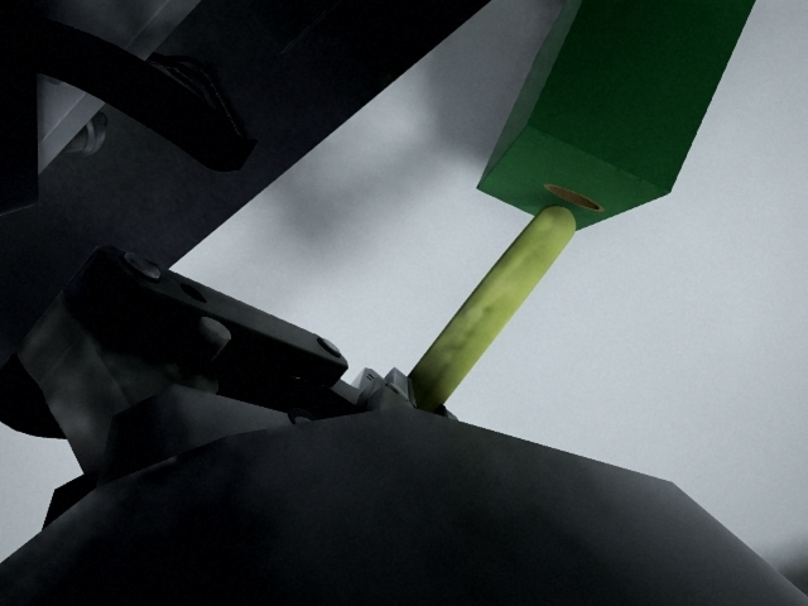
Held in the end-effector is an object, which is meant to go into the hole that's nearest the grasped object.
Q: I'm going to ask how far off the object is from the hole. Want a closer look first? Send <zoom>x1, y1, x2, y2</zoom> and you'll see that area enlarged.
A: <zoom>450, 100, 720, 370</zoom>
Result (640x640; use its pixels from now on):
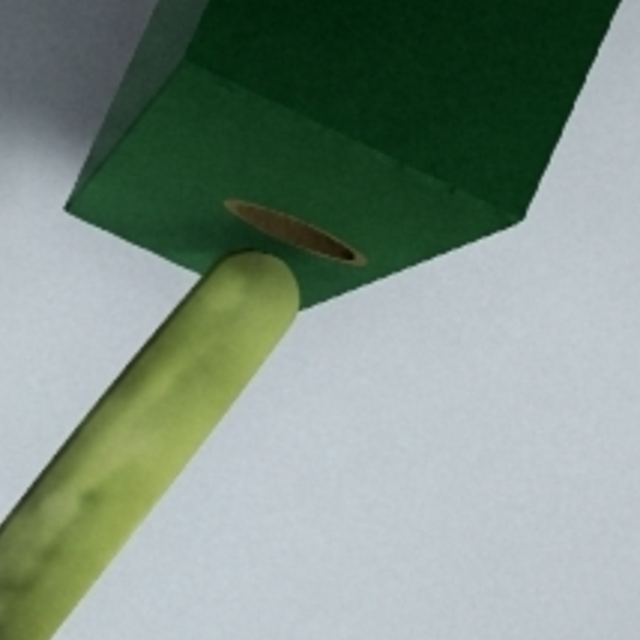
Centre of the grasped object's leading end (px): (274, 266)
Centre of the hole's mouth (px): (294, 232)
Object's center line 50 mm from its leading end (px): (36, 568)
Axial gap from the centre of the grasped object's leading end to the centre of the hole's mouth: 0.0029 m
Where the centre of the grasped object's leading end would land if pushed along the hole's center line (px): (283, 245)
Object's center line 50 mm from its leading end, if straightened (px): (116, 618)

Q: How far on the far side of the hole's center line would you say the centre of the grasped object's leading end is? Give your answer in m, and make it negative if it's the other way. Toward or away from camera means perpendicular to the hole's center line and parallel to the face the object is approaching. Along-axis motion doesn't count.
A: 0.0069

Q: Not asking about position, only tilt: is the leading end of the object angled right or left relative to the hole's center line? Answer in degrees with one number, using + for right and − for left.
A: 13

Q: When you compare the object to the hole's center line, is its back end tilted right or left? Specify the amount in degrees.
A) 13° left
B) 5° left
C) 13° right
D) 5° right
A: A

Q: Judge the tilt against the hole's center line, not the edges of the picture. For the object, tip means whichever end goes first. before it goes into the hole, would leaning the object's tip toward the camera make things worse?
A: no

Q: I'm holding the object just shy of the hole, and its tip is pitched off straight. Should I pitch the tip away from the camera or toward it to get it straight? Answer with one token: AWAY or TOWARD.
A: TOWARD
